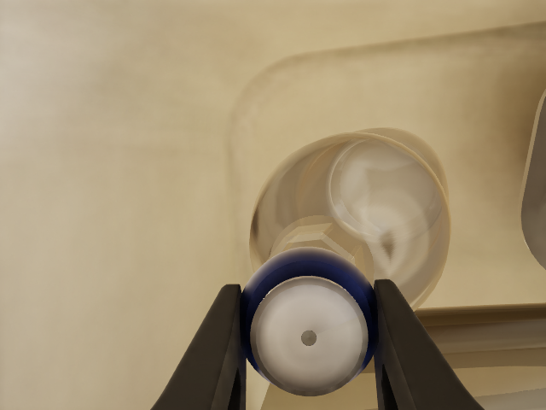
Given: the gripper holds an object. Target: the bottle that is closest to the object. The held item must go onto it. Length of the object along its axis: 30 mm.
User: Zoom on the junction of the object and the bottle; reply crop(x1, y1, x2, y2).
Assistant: crop(150, 130, 430, 410)
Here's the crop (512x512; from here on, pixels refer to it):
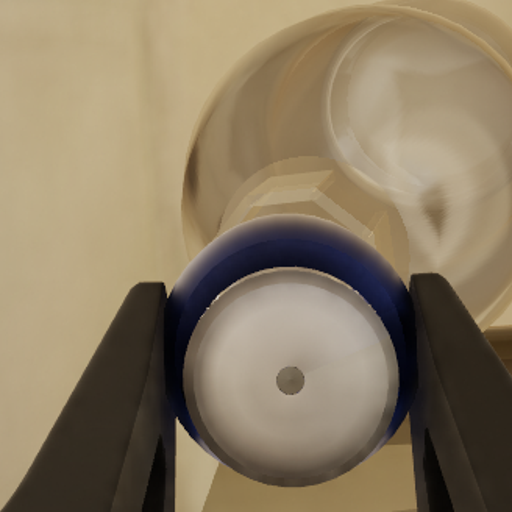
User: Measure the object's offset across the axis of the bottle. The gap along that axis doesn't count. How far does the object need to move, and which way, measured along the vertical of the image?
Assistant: 5 mm toward the top
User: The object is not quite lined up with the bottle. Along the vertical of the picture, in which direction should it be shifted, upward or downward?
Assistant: Upward
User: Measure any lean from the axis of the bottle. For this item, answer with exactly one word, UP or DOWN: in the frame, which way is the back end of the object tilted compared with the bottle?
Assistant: UP
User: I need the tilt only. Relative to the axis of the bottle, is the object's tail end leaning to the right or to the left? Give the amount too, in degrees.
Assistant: right, 12 degrees
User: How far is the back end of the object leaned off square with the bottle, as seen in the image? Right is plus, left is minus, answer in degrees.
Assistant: 12°
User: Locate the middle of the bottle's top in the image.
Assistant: [293, 275]
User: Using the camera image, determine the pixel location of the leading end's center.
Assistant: [289, 331]
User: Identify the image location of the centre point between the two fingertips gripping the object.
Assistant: [288, 312]
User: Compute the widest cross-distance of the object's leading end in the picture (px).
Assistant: 239 px
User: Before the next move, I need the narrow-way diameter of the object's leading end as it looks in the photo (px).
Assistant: 235 px
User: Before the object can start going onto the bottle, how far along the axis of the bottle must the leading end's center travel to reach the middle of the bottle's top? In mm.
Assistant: 4 mm
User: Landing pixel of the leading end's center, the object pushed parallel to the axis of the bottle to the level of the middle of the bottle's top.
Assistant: [296, 321]
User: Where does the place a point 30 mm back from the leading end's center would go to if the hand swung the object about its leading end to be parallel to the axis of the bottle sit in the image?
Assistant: [217, 437]
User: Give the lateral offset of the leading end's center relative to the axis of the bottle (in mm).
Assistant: 5 mm
